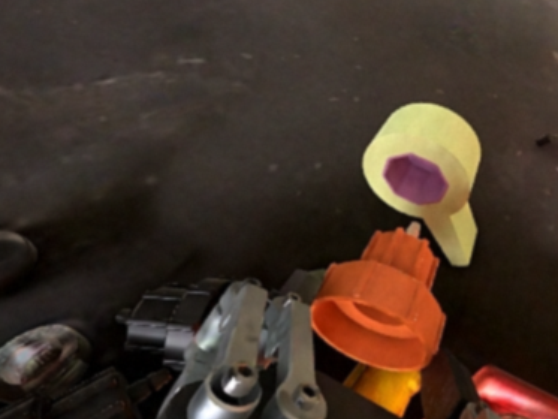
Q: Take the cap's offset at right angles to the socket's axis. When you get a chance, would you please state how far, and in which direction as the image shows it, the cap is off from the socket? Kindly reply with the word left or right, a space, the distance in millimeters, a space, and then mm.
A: right 12.5 mm

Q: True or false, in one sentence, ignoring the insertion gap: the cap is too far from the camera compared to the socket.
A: True, it is too far from the camera.

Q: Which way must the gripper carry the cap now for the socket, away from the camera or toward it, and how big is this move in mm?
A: Toward the camera, 4.5 mm.

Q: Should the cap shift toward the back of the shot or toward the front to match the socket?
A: Toward the front

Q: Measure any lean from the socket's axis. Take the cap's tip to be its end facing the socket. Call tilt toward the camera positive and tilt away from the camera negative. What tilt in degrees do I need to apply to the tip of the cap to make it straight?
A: +4.4°

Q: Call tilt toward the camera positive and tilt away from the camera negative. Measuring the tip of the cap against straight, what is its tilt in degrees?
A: -4.4°
